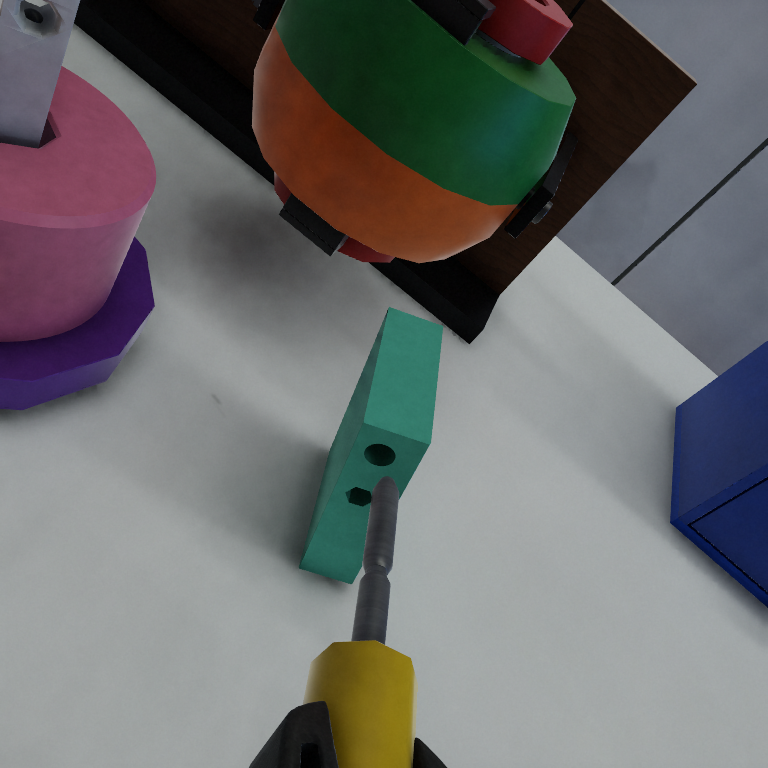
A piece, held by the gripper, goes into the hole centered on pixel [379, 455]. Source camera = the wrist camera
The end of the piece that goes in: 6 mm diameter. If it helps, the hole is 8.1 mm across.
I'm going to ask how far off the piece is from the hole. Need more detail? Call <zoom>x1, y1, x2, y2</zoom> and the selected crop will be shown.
<zoom>270, 350, 570, 650</zoom>
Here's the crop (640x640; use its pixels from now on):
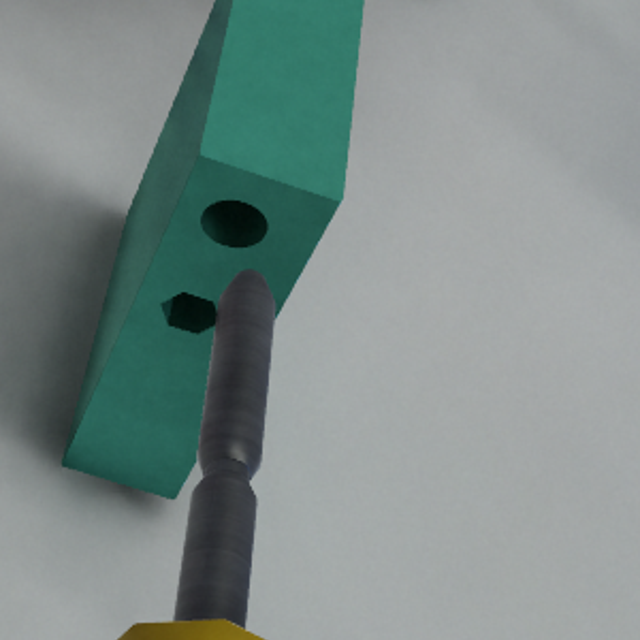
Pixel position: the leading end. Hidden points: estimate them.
[250, 279]
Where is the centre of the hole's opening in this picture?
[234, 224]
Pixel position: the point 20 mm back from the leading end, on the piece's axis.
[233, 421]
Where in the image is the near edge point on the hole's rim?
[238, 200]
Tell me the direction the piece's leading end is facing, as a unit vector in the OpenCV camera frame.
[0.08, -0.55, 0.83]
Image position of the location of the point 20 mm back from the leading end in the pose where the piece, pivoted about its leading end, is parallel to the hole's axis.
[224, 435]
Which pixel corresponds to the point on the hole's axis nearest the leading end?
[214, 332]
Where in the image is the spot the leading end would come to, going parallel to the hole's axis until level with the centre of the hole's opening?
[268, 171]
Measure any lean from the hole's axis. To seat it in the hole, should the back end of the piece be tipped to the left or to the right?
left
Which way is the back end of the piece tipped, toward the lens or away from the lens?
Toward the lens
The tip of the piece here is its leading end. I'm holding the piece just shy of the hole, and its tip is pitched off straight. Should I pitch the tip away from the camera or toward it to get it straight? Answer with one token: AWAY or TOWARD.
TOWARD
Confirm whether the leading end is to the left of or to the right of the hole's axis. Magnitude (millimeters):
3 mm right
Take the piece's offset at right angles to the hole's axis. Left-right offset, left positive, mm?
-3 mm
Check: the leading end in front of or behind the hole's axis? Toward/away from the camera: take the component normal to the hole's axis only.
In front
